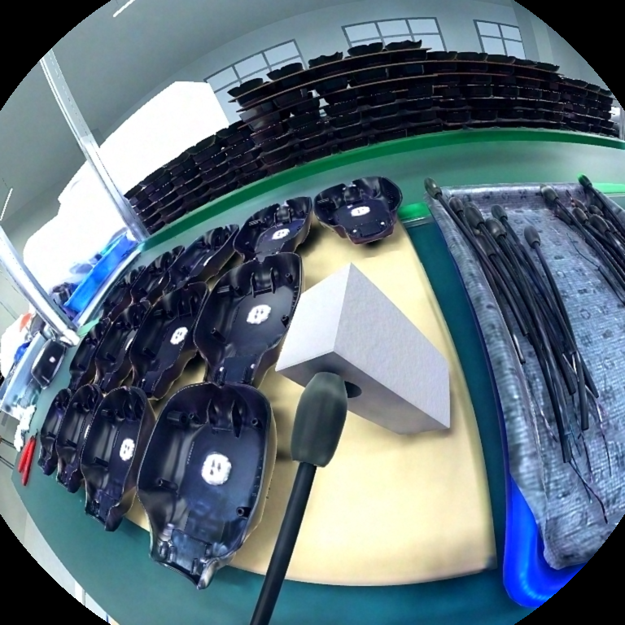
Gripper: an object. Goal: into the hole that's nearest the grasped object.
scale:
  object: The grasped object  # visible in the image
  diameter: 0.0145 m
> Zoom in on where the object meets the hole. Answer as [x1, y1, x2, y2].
[210, 240, 460, 490]
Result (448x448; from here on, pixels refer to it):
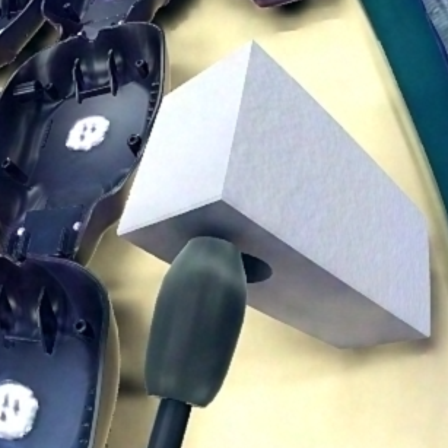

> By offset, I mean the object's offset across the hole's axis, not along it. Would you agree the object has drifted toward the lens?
Yes

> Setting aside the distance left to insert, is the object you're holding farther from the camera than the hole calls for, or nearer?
Nearer

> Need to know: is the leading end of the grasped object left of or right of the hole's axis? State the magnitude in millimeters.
4.0 mm left

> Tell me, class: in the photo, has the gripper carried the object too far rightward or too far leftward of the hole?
It has carried it too far leftward.
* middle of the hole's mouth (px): (232, 267)
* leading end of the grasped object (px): (214, 248)
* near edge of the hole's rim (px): (237, 251)
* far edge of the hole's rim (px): (229, 281)
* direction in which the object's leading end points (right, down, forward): [0.23, -0.77, 0.60]
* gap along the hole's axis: 1.7 mm
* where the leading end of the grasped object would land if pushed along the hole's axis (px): (216, 240)
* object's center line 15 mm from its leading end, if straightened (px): (195, 330)
